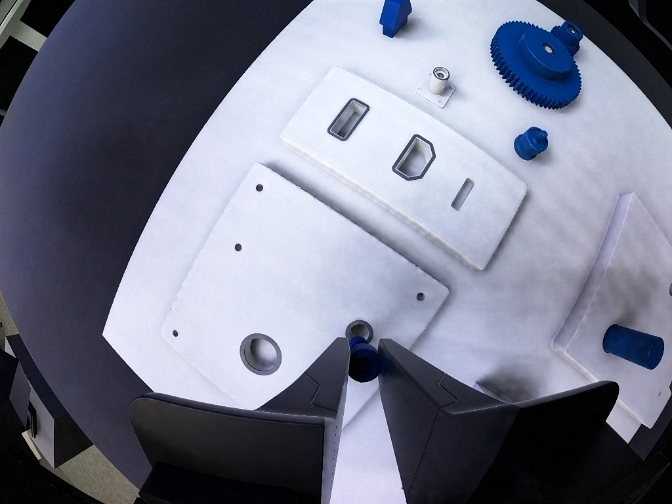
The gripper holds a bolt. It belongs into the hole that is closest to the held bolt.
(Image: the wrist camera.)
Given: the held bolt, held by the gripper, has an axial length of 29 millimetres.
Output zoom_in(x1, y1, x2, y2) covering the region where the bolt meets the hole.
zoom_in(310, 310, 410, 410)
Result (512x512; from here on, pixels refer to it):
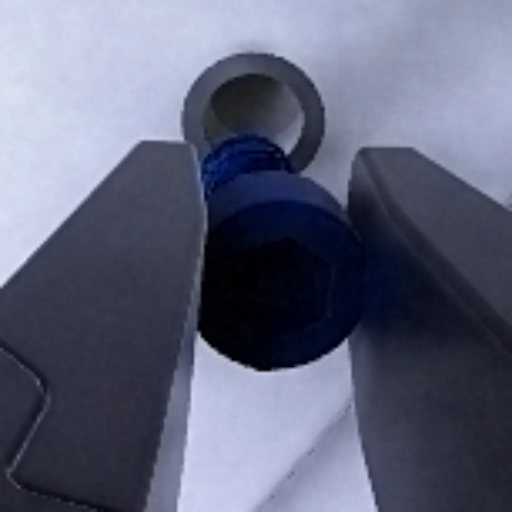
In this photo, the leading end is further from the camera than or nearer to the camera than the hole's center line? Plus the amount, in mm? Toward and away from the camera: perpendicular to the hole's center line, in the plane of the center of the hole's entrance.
4 mm further
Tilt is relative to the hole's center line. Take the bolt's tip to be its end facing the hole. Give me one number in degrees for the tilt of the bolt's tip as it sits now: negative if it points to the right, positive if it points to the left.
+6°
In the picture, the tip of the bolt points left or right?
left
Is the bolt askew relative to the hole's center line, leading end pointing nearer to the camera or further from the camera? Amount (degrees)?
3° further
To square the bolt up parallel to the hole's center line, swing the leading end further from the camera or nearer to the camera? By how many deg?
3° nearer
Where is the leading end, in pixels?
(245, 178)
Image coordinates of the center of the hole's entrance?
(253, 121)
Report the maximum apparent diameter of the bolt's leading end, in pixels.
95
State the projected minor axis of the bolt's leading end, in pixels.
89
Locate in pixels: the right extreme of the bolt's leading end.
(292, 182)
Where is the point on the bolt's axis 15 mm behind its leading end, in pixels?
(261, 229)
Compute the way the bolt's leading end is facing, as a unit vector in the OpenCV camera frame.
[-0.01, 0.05, 1.00]
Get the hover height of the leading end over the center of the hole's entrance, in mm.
5
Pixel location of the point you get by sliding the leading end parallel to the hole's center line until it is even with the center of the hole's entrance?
(247, 161)
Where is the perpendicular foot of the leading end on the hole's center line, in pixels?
(251, 137)
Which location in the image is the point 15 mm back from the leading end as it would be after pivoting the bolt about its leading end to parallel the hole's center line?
(237, 236)
